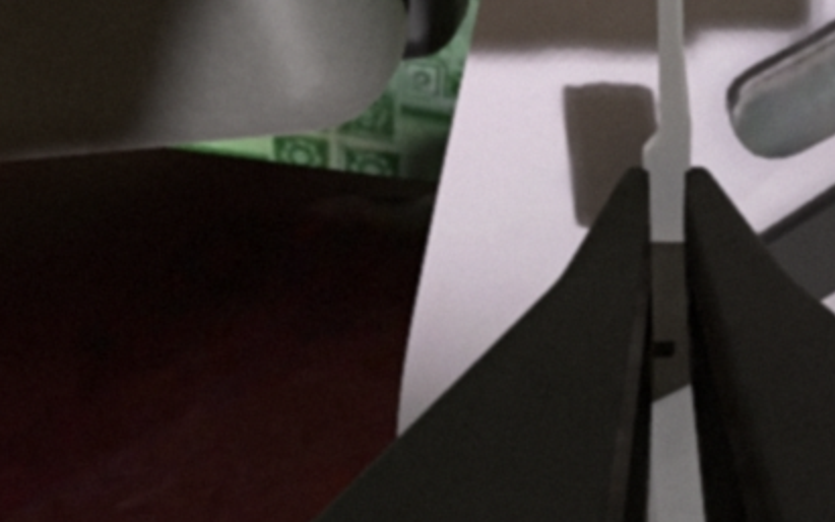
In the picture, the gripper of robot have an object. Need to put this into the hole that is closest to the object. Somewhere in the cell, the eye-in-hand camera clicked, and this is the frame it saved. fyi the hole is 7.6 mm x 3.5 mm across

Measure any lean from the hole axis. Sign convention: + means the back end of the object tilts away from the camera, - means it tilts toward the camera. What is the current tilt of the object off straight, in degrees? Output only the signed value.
-19

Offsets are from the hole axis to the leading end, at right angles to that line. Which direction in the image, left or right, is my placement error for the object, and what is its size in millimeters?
Right, 3.4 mm

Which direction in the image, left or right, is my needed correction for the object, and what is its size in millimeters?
Left, 3.4 mm
